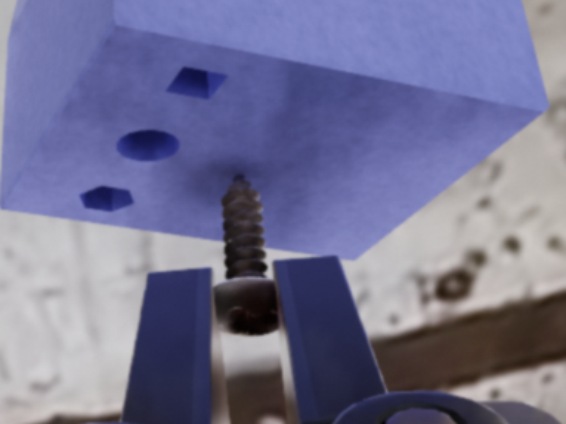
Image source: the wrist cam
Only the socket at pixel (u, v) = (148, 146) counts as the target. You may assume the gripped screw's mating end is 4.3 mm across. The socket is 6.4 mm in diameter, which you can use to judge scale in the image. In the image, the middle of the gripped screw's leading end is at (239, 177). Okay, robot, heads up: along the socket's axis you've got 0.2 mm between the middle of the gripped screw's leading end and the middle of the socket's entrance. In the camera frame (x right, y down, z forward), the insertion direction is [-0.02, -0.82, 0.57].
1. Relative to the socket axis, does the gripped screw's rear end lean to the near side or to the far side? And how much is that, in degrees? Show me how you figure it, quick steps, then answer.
If it were straight, the gripped screw would be seen about 62° from end-on
It's seen about 58° from end-on
Its rear end leans 62 - 58 = 4° to the near side, so its leading end points to the far side
Final answer: Near side, 4°

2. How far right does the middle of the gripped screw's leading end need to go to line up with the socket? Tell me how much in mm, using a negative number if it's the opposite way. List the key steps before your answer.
Leading end at (239, 177), socket at (148, 146)
Gap along the axis ≈ 0.2 mm
Pushed straight in, it lands at (238, 175)
Its miss has a component of 89.2 px right
Scale that way ≈ 9.62 px/mm
Offset = 89.2 / 9.62 = 9.3 mm
Final answer: -9.3

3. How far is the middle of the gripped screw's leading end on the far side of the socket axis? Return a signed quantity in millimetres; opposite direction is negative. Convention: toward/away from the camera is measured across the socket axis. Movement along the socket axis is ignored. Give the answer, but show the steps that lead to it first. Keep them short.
Leading end at (239, 177), socket at (148, 146)
Gap along the axis ≈ 0.2 mm
Pushed straight in, it lands at (238, 175)
Its miss has a component of 33.8 px to the far side
Scale that way ≈ 4.62 px/mm
Offset = 33.8 / 4.62 = 7.3 mm
Final answer: 7.3

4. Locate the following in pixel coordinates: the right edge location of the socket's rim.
(180, 144)

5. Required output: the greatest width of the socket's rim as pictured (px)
63 px

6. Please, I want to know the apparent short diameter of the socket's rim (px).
31 px

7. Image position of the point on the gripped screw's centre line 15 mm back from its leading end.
(247, 307)

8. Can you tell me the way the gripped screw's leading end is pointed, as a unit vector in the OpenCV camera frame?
[0.00, -0.77, 0.63]

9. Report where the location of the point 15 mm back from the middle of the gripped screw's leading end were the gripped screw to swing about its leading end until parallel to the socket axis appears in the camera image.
(249, 312)
